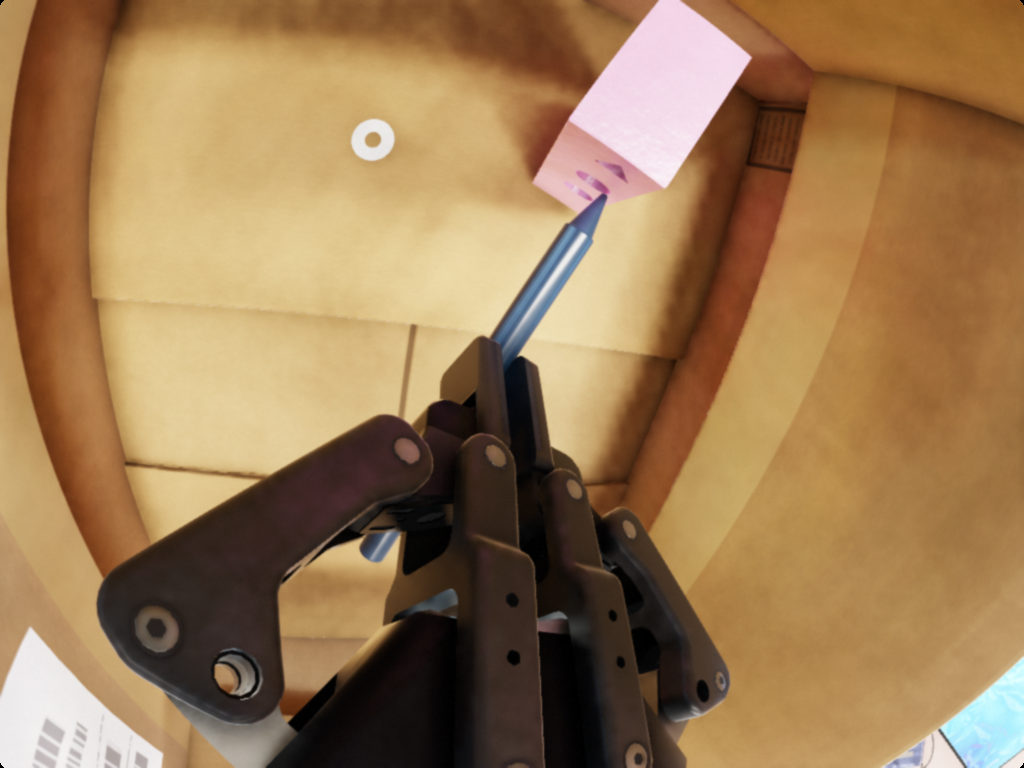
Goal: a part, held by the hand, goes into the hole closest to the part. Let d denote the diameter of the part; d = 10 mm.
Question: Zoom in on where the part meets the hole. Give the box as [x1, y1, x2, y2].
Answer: [500, 140, 670, 310]
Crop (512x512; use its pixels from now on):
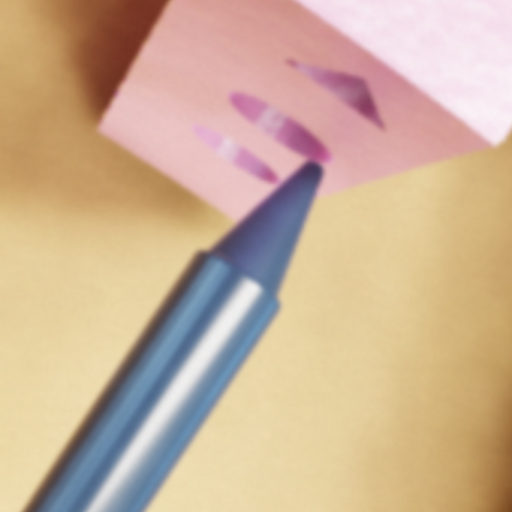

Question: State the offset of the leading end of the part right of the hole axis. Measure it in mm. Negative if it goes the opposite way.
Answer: 5.0

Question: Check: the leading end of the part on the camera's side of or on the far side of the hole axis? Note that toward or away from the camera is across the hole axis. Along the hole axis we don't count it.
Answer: Camera's side

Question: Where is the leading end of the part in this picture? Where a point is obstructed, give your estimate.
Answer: x=316, y=164

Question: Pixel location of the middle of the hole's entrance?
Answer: x=280, y=127

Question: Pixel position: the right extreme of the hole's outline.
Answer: x=332, y=162

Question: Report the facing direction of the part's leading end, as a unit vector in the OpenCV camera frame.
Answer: [0.55, -0.82, -0.17]

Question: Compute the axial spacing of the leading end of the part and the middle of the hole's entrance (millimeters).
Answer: 2.4 mm

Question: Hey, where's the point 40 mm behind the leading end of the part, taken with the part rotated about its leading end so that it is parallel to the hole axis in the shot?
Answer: x=93, y=498

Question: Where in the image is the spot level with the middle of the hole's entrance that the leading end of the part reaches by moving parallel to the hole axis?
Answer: x=330, y=144
